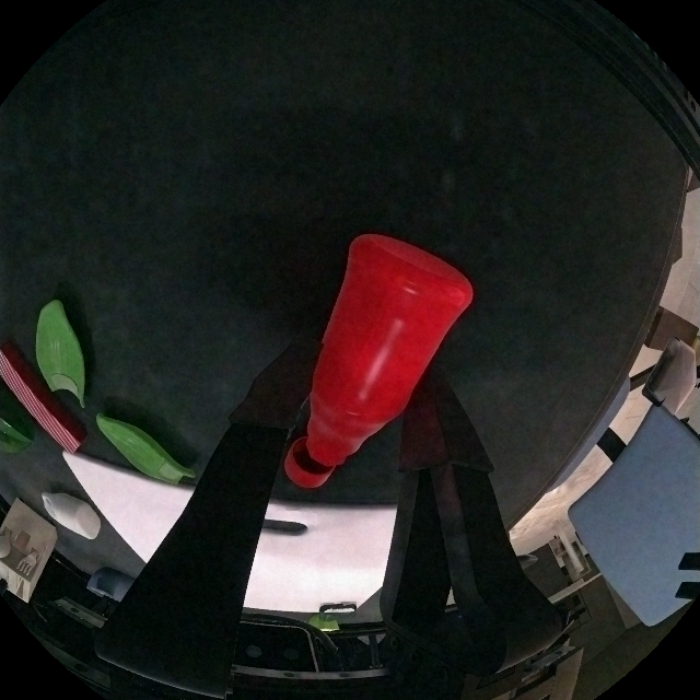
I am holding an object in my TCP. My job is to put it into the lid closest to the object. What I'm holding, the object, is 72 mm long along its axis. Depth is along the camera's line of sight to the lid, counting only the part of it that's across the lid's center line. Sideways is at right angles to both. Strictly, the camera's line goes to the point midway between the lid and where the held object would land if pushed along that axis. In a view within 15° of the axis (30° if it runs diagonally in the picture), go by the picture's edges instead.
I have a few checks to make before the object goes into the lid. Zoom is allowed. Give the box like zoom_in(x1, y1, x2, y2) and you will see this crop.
zoom_in(210, 340, 460, 590)
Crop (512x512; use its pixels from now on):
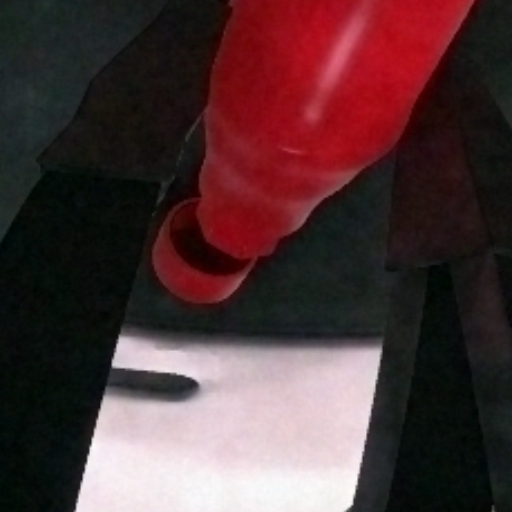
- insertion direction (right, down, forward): [-0.38, 0.76, 0.53]
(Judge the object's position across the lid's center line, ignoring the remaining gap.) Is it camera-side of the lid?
Yes.
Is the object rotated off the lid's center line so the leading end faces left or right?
right
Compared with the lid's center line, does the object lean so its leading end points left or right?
right
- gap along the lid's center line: 18 mm
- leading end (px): [239, 222]
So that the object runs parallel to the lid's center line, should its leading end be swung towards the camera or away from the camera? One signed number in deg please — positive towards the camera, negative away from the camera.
-0.1
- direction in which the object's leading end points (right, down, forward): [-0.33, 0.79, 0.52]
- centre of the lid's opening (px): [212, 236]
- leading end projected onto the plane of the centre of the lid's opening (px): [209, 269]
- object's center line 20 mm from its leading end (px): [276, 147]
